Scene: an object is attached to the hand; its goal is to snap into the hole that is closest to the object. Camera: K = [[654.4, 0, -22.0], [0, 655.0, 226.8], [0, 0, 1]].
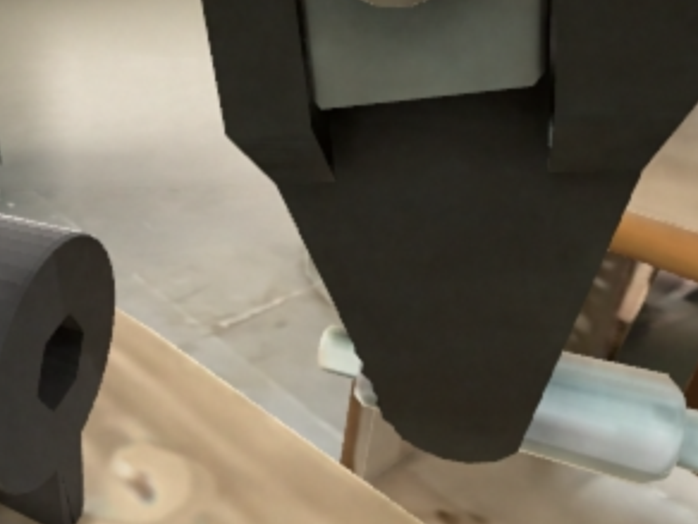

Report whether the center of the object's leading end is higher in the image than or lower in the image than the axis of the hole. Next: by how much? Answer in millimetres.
9 mm higher

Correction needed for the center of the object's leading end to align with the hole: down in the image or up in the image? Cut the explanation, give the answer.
Down

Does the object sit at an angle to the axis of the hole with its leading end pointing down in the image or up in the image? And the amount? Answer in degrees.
0°

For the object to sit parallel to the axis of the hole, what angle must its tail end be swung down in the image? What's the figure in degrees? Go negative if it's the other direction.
0

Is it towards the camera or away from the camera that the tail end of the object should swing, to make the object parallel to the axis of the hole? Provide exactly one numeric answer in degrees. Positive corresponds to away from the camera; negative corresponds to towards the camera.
1

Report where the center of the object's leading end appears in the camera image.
(320,346)

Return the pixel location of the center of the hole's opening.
(61,362)

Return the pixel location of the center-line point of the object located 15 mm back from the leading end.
(522,396)

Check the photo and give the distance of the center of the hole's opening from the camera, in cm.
7.8 cm

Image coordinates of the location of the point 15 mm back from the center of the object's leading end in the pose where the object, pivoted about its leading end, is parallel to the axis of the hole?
(521,397)

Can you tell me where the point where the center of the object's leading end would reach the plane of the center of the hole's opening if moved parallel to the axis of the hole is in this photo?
(77,284)

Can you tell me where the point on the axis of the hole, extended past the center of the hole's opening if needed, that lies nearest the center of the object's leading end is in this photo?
(299,441)

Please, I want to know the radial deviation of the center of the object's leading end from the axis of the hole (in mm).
9
